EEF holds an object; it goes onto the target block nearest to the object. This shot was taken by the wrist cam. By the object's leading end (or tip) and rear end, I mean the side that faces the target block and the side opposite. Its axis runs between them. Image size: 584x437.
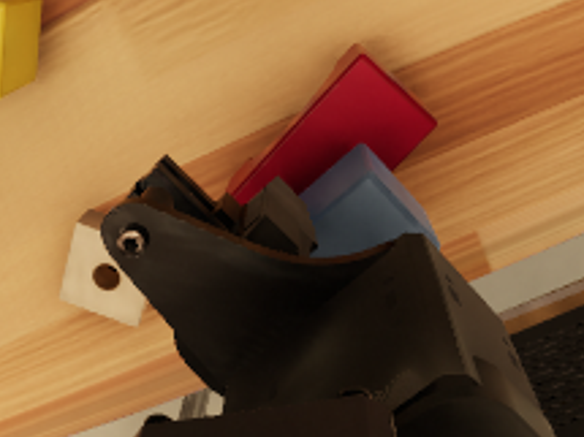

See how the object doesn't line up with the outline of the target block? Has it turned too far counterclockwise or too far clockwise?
clockwise
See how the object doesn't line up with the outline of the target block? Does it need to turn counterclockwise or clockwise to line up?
counterclockwise
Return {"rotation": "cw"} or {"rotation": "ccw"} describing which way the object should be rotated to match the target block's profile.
{"rotation": "ccw"}
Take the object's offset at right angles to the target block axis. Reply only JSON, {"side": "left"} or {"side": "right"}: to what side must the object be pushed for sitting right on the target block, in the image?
{"side": "right"}
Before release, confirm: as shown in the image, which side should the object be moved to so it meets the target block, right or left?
Right
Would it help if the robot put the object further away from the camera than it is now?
No
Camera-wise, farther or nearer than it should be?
Farther
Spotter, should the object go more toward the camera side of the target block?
Yes
